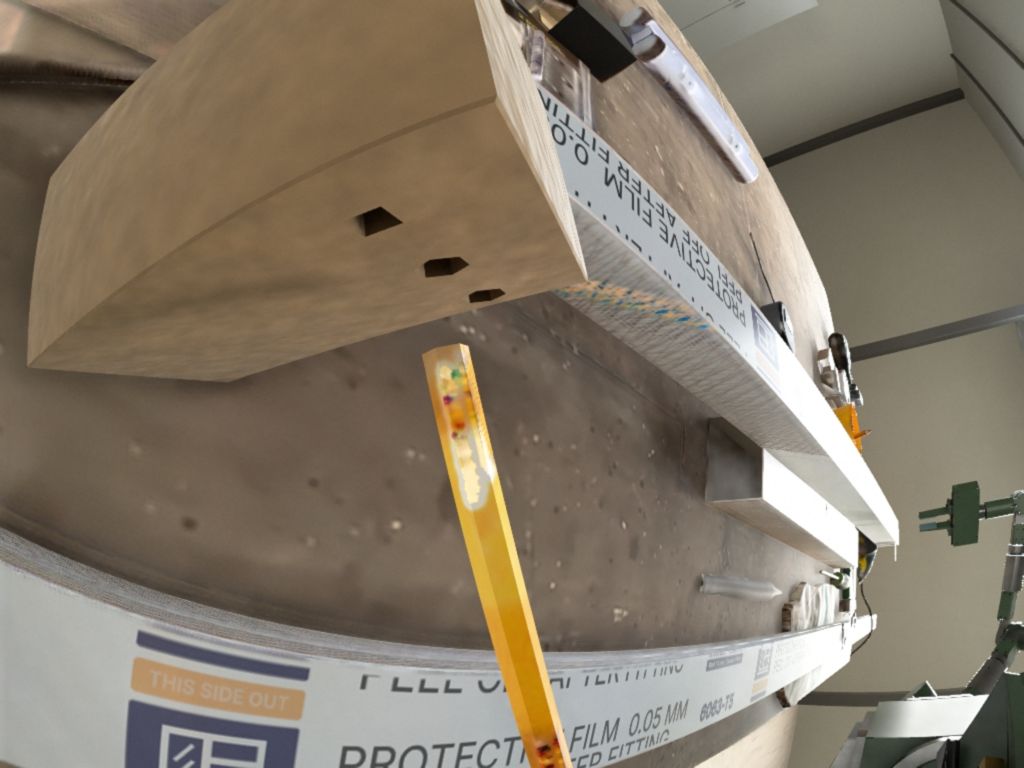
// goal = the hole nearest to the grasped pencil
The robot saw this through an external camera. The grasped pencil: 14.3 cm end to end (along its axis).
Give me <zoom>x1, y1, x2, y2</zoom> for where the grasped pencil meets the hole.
<zoom>270, 160, 650, 540</zoom>
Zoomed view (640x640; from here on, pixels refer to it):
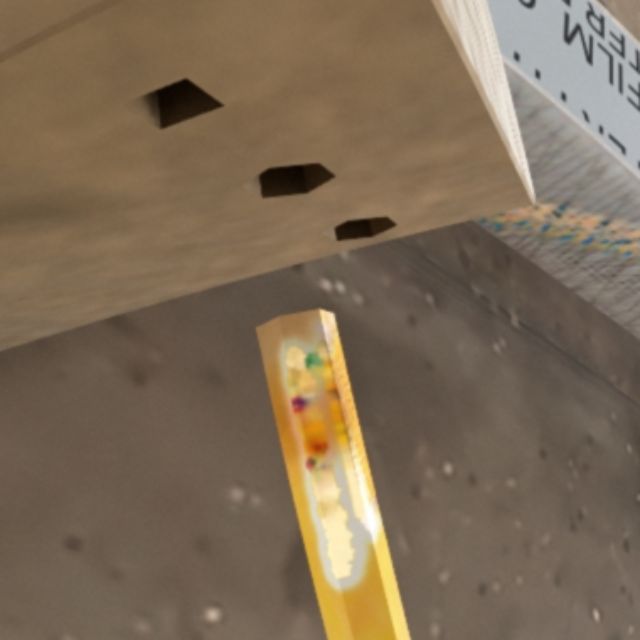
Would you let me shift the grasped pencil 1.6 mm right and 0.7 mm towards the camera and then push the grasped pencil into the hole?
Not yet. Swing the grasped pencil's rear end 3.0 degrees left, pivoting on its leading end. Then make that move, and push it straight in.
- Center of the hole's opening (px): (289, 181)
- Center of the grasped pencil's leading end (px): (295, 320)
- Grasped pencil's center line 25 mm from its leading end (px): (350, 561)
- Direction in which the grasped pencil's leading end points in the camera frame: [-0.23, -0.97, 0.10]
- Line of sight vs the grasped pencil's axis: 78.7 degrees
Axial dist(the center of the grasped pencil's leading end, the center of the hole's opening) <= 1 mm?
No
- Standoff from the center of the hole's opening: 14.8 mm
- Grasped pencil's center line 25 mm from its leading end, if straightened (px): (337, 564)
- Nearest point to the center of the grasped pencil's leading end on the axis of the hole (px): (310, 316)
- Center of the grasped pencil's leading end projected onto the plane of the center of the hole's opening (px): (274, 185)
